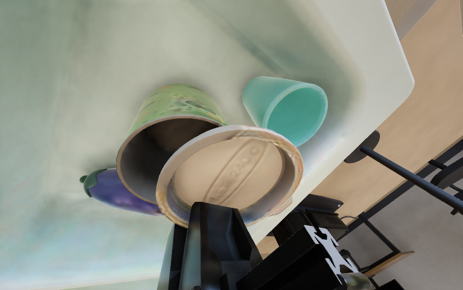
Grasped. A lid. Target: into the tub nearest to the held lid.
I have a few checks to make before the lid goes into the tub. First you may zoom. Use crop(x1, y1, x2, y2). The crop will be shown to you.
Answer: crop(70, 10, 350, 290)
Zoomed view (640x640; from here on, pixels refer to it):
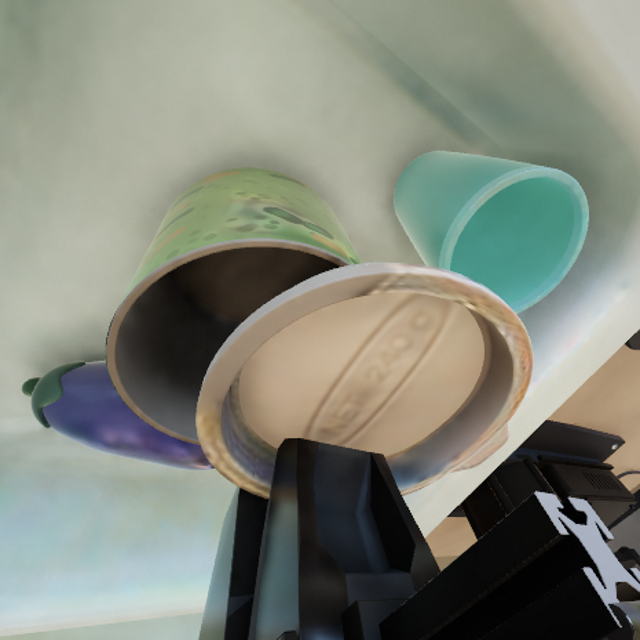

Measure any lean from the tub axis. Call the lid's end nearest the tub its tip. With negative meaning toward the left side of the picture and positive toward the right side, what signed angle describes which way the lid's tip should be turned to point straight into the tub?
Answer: -5°

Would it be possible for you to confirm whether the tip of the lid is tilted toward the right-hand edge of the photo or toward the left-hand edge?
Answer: It is tilted toward the right-hand edge.
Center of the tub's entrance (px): (266, 363)
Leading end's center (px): (367, 382)
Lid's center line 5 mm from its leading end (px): (371, 400)
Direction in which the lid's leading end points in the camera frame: [-0.19, -0.56, 0.80]
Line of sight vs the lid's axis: 48°
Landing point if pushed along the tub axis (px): (352, 343)
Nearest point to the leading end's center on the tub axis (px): (270, 407)
